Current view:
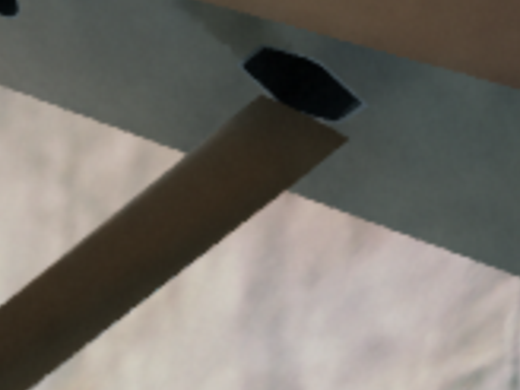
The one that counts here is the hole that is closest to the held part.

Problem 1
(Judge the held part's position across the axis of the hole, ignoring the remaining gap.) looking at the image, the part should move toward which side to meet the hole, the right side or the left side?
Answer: the left side
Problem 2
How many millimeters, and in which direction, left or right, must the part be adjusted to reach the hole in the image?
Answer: 2 mm, left
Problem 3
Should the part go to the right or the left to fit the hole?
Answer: It should go to the left.
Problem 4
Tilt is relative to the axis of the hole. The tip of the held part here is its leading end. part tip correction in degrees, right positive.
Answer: -7
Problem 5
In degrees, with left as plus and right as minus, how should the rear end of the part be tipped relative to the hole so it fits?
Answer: -7°
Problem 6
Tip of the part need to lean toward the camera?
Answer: No
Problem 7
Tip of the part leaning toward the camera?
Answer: Yes
